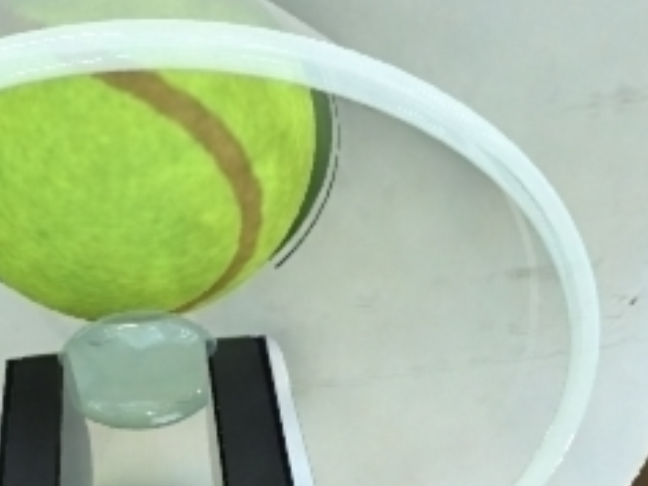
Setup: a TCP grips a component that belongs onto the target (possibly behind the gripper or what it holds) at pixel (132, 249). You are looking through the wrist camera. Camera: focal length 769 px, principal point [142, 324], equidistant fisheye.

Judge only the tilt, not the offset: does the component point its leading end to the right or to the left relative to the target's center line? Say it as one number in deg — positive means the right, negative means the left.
1
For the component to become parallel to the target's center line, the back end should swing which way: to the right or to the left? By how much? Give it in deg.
Right, 1 degree
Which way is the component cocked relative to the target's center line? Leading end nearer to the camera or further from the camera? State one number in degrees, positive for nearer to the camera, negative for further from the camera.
8
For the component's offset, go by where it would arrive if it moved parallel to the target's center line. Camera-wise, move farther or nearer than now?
Nearer
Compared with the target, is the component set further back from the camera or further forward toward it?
Further back
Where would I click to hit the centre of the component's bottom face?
[139, 353]
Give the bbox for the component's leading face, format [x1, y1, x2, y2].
[59, 301, 219, 397]
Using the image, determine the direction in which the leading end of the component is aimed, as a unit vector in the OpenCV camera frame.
[-0.05, -0.78, 0.62]
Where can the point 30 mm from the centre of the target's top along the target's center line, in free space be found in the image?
[145, 418]
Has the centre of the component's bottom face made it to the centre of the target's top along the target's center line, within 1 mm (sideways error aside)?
No
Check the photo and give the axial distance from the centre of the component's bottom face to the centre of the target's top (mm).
16.4 mm
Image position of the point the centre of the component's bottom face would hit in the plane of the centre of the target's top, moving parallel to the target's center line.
[132, 270]
